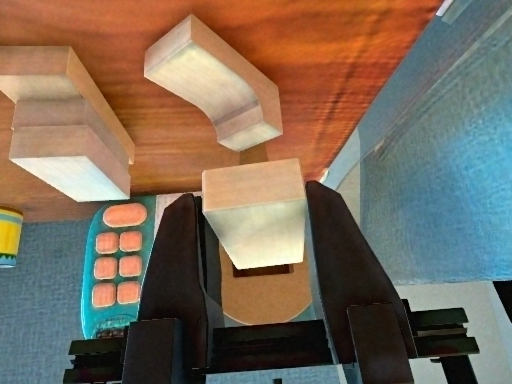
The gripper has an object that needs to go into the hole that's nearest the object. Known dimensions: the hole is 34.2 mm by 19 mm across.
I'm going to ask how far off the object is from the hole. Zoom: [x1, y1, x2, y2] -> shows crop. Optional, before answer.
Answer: [160, 120, 340, 300]
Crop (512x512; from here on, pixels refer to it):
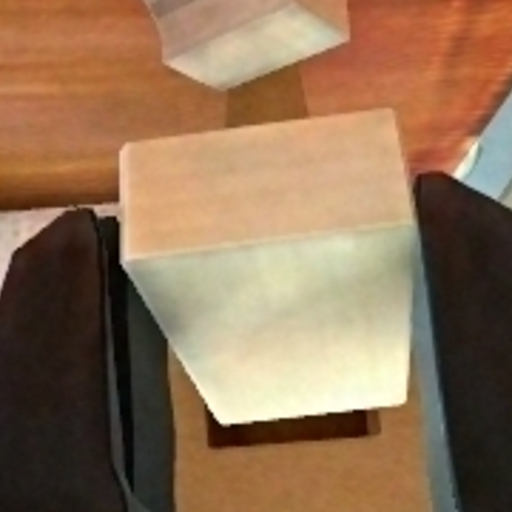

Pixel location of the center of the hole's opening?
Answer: (291, 392)

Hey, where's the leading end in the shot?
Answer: (307, 371)

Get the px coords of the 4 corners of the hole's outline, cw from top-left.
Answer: (201, 350), (370, 338), (381, 435), (207, 449)

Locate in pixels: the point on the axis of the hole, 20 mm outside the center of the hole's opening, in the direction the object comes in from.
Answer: (300, 380)

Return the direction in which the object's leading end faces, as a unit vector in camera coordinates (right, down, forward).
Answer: [0.11, 0.48, 0.87]

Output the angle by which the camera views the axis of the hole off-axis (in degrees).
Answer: 8

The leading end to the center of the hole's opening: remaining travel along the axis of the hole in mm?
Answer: Can't tell exactly when looking along the axis: probably 24 to 43 mm. A side view would settle it.

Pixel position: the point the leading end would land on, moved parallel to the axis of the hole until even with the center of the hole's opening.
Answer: (290, 393)

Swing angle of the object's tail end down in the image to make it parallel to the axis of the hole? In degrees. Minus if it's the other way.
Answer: 11

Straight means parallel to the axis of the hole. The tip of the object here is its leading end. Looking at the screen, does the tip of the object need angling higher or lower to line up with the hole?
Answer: Higher

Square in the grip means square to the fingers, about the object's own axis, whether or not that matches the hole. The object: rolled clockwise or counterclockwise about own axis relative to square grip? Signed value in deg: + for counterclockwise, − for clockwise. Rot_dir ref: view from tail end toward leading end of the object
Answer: 1

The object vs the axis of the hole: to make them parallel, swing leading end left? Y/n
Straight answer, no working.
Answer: yes

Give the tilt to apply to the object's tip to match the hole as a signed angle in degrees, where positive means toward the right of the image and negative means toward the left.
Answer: -10°

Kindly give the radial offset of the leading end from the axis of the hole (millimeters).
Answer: 0.1
